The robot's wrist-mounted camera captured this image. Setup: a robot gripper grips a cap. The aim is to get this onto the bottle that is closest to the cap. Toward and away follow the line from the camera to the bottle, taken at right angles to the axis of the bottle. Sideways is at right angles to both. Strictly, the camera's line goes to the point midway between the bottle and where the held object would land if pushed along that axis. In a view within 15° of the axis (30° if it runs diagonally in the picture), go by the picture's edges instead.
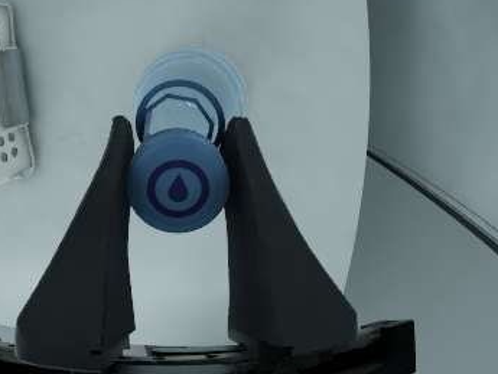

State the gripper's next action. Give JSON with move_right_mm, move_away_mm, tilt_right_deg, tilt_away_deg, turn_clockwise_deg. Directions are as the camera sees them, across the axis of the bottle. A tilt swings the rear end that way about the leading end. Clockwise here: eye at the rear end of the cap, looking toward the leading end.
{"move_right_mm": -5.8, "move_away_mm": -12.5, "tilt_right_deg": -7, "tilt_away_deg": 4, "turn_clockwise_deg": 0}
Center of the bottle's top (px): (175, 131)
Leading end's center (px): (177, 174)
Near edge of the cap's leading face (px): (195, 130)
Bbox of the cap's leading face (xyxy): [129, 127, 224, 216]
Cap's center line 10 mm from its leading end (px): (178, 185)
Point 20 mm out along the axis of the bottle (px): (166, 147)
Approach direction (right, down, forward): [0.03, -0.33, 0.94]
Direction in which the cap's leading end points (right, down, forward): [-0.10, -0.32, 0.94]
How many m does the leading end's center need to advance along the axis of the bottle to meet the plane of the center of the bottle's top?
Unclear when looking along the axis: roughly 0.0000 to 0.0040 m. A look from the side would settle it.
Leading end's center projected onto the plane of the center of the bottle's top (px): (178, 171)
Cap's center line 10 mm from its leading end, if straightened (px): (173, 185)
